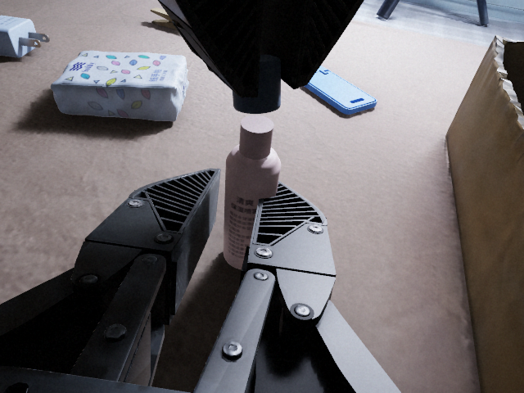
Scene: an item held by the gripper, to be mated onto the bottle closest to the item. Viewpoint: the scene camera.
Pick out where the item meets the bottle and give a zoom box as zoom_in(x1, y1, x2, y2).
zoom_in(210, 70, 310, 170)
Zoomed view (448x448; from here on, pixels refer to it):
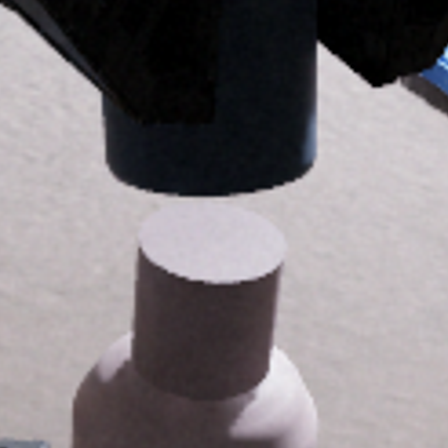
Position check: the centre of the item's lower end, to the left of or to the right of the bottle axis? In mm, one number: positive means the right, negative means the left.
-0.5
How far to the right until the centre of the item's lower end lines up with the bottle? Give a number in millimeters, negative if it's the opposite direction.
0.5
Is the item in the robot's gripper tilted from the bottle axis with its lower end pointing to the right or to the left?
Right
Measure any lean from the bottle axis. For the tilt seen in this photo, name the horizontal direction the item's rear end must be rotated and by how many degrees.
Right, 7°
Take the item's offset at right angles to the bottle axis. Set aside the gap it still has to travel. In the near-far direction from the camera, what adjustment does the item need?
Move it farther from the camera.
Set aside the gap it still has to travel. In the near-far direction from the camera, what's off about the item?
It's too near the camera.
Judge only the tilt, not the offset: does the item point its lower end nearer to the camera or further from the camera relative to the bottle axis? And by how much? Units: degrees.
Nearer, 12°
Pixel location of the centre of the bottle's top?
x=212, y=240
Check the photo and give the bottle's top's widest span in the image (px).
148 px
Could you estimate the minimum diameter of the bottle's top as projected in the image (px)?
78 px
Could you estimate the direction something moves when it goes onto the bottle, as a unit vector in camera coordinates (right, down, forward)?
[-0.09, 0.73, 0.68]
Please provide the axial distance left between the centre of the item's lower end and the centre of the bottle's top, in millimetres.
8.3 mm
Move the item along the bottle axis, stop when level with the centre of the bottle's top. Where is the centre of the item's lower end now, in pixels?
x=203, y=267
